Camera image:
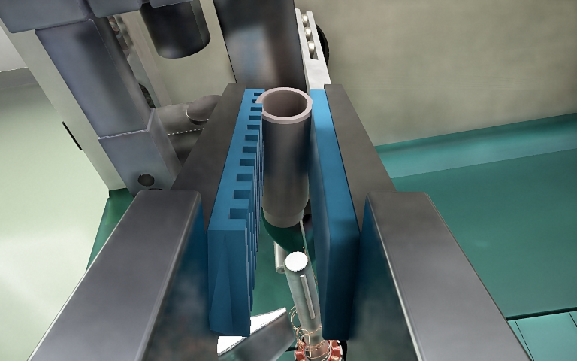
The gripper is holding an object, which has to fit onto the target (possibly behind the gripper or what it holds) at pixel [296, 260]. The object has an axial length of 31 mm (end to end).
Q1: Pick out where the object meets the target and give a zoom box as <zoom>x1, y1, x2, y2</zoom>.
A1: <zoom>170, 70, 420, 320</zoom>
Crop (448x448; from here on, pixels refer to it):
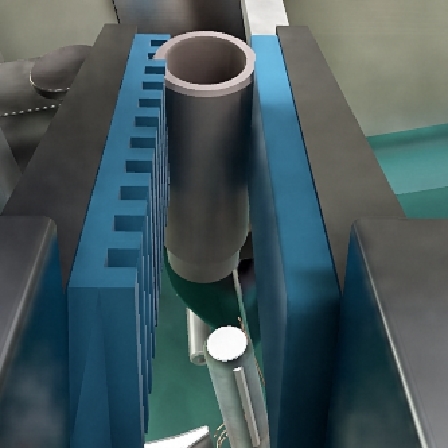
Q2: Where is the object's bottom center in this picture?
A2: [203, 255]
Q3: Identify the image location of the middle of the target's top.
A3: [226, 342]
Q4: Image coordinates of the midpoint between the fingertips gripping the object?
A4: [205, 98]
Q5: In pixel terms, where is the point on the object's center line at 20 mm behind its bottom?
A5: [204, 138]
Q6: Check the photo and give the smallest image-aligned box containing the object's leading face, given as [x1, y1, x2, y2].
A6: [167, 228, 239, 283]
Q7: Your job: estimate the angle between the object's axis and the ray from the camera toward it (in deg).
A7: 40
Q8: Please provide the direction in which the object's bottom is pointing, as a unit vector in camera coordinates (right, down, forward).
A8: [-0.01, 0.70, 0.71]
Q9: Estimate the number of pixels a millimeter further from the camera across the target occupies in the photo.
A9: 5.6
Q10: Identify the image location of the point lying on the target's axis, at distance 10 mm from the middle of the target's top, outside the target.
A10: [216, 302]
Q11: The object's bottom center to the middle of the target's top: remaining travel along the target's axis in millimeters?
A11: 20.7 mm
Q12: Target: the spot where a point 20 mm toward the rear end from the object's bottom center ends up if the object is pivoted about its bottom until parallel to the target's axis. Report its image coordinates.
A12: [174, 139]
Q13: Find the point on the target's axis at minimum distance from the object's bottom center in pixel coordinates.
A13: [204, 253]
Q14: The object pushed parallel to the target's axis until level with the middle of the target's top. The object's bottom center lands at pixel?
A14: [225, 344]
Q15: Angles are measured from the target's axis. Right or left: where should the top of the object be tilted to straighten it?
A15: left
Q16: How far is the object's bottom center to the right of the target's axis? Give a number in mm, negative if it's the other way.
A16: -0.1
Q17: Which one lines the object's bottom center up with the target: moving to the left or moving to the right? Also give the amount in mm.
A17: 0.1 mm right
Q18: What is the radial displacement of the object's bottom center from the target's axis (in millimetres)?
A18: 0.3
